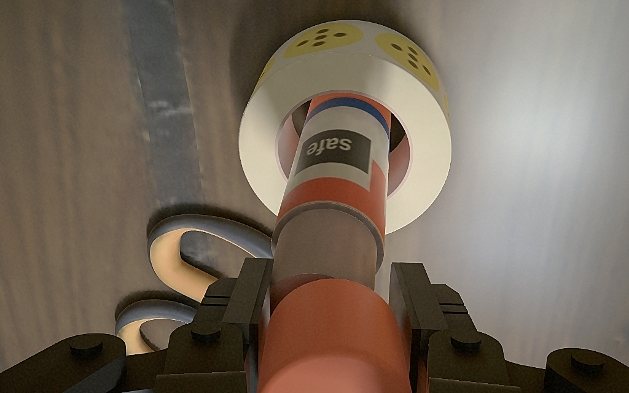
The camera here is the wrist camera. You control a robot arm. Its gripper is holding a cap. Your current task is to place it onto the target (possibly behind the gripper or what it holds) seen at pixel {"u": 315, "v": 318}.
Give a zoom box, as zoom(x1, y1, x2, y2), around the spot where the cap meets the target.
zoom(200, 133, 460, 393)
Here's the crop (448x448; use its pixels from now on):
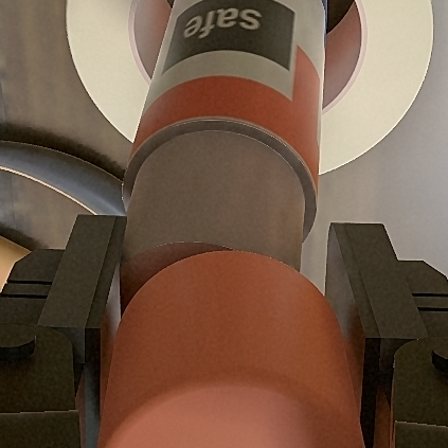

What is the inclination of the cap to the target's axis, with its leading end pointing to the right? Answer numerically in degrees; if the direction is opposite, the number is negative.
-4

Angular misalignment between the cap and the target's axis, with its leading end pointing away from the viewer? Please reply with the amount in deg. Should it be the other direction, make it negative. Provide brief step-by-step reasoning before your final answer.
If it were straight, the cap would be seen about 44° from end-on
It's seen about 27° from end-on
Its rear end leans 44 - 27 = 17° toward the viewer, so its leading end points away from the viewer
Final answer: 17

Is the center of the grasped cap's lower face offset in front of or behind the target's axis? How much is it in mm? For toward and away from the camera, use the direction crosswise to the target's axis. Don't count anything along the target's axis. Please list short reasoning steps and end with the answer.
Leading end at (228, 357), target at (198, 318)
Gap along the axis ≈ 6.2 mm
Pushed straight on, it lands at (233, 321)
Its miss has a component of 3.2 px toward the viewer
Scale that way ≈ 6.13 px/mm
Offset = 3.2 / 6.13 = 0.5 mm
Final answer: 0.5 mm in front

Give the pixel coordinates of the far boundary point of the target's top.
(189, 388)

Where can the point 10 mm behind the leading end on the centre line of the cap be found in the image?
(229, 400)

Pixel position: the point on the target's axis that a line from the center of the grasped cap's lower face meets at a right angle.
(192, 354)
